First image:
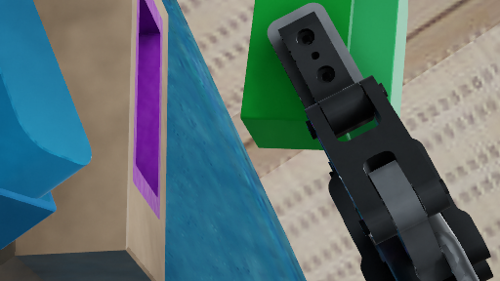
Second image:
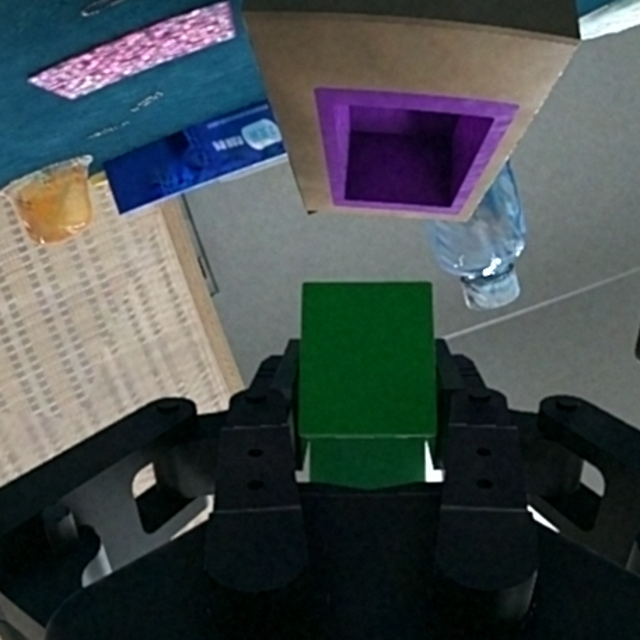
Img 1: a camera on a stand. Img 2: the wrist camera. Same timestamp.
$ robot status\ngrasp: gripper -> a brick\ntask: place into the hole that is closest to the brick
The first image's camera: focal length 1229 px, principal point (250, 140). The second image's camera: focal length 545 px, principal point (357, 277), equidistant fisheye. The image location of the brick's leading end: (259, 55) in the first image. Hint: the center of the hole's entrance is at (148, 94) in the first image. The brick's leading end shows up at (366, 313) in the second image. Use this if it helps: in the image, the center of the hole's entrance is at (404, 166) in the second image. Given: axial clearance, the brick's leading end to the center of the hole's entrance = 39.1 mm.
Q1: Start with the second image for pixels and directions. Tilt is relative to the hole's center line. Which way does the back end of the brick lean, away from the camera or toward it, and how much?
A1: Toward the camera, 7 degrees.

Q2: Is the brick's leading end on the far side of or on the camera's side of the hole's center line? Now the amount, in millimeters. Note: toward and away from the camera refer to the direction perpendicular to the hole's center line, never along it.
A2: Far side, 16 mm

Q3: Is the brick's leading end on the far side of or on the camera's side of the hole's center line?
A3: Far side
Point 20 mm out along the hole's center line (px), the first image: (203, 91)
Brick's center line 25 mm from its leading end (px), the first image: (326, 56)
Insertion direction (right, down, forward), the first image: [-0.99, 0.06, 0.12]
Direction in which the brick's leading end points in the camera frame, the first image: [-0.97, -0.03, 0.24]
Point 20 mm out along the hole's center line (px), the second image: (400, 236)
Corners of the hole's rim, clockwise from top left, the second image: (333, 104), (496, 117), (450, 208), (343, 200)
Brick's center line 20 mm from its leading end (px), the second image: (367, 382)
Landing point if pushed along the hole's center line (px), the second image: (375, 184)
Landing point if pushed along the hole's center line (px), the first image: (154, 62)
